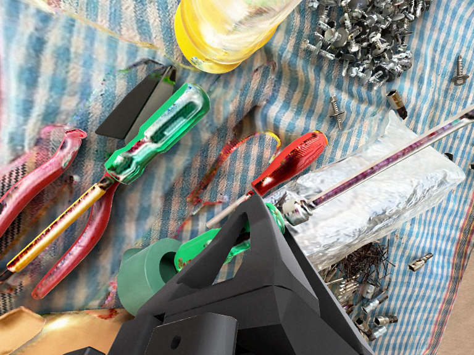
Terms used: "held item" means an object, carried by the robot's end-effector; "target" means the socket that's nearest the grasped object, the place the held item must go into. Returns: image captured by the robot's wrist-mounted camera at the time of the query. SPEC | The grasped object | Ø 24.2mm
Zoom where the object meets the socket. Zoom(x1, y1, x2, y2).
zoom(120, 180, 270, 330)
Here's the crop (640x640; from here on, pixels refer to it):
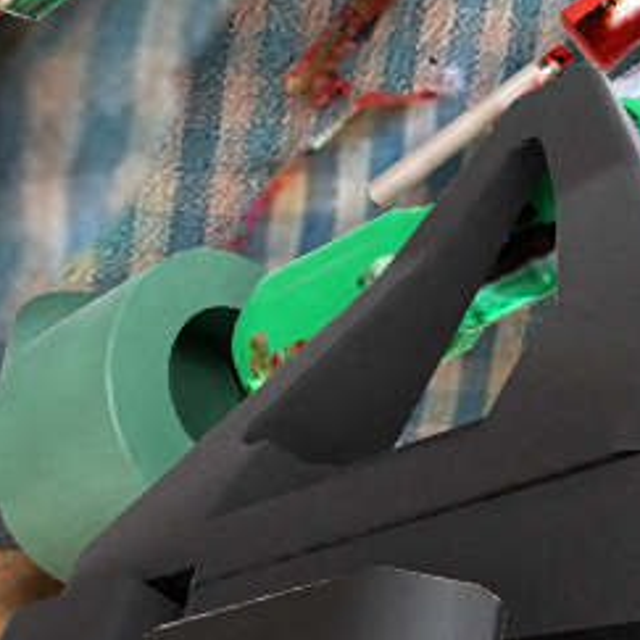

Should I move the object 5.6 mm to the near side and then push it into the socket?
Yes. It's already straight, so go ahead.

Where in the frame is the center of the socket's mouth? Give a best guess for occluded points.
(233, 382)

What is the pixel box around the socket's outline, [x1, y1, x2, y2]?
[168, 306, 293, 465]

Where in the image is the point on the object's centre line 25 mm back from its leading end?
(383, 301)

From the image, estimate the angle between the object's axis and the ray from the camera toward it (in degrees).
45°

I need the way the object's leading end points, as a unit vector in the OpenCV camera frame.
[-0.75, 0.50, 0.43]

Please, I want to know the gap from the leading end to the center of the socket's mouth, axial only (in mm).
4.2 mm

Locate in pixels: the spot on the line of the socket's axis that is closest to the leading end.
(251, 373)

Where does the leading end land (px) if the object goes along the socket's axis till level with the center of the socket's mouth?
(256, 368)

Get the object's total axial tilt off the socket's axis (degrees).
1°
